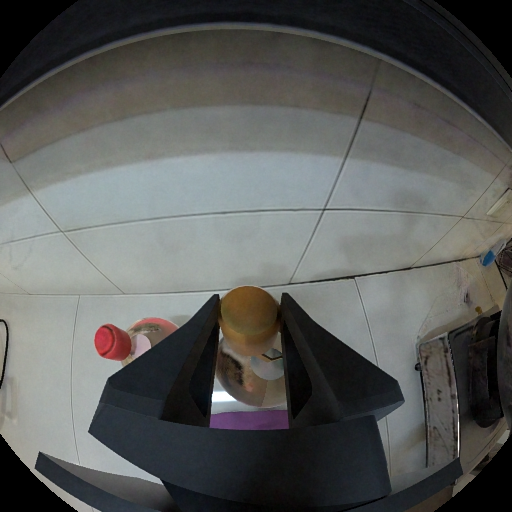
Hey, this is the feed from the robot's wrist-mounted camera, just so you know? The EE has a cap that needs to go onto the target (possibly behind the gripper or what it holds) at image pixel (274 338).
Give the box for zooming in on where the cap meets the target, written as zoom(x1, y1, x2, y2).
zoom(160, 270, 310, 420)
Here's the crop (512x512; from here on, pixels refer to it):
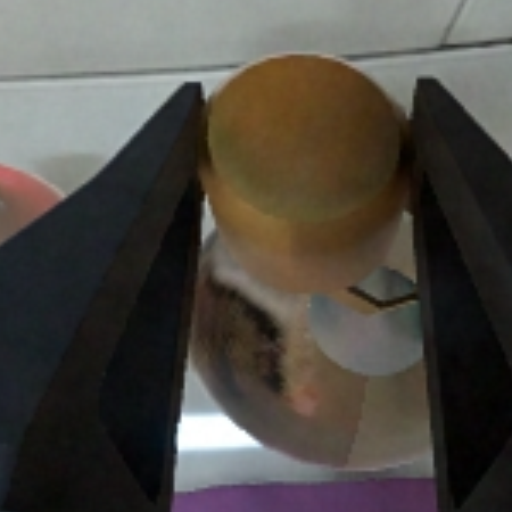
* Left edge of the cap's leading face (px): (213, 204)
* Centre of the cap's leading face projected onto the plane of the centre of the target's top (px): (306, 211)
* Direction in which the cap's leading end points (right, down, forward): [-0.06, 0.67, 0.74]

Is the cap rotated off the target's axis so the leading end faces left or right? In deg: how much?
0 deg

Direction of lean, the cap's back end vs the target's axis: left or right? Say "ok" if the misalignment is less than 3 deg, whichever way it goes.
ok

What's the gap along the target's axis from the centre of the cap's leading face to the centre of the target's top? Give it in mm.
Unclear from nearly end-on: roughly 1 to 16 mm. A look from the side would settle it.
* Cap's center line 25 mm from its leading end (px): (313, 144)

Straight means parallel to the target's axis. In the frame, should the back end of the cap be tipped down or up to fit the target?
down

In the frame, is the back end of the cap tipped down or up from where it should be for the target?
up
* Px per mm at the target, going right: 5.3
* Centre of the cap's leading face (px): (307, 207)

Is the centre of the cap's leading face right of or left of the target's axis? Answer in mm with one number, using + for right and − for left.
-15.5

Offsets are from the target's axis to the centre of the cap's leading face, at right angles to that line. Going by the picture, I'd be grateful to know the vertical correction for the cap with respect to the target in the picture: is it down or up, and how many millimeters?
Down, 4.4 mm
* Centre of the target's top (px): (389, 234)
